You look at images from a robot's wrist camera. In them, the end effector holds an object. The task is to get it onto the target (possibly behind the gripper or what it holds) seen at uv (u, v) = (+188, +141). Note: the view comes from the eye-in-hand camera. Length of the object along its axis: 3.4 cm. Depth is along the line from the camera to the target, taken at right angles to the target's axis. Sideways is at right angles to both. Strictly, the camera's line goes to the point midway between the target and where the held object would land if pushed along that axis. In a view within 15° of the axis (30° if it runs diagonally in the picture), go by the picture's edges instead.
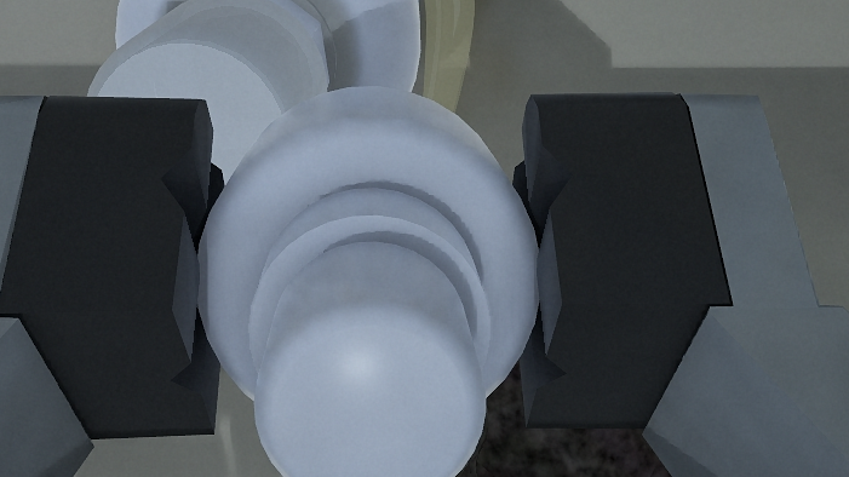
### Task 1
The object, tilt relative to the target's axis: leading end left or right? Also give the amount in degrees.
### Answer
0°
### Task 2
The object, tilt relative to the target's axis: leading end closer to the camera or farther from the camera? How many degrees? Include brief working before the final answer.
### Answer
If it were straight, the object would be seen about 19° from end-on
It's seen about 14° from end-on
Its tail end leans 19 - 14 = 5° closer to the camera, so its leading end points farther from the camera
So: Farther, 5°
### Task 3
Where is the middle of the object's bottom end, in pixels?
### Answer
[369, 229]
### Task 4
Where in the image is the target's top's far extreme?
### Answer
[152, 233]
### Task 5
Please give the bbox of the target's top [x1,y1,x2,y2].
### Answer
[82, 37, 292, 239]
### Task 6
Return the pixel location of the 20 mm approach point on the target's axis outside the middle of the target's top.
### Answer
[121, 222]
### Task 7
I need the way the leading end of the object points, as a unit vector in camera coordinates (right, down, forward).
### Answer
[-0.05, -0.23, 0.97]
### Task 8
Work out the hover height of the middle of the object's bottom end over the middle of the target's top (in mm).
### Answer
3.6 mm
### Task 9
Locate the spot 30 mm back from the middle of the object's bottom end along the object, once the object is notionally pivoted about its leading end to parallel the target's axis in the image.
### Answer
[347, 426]
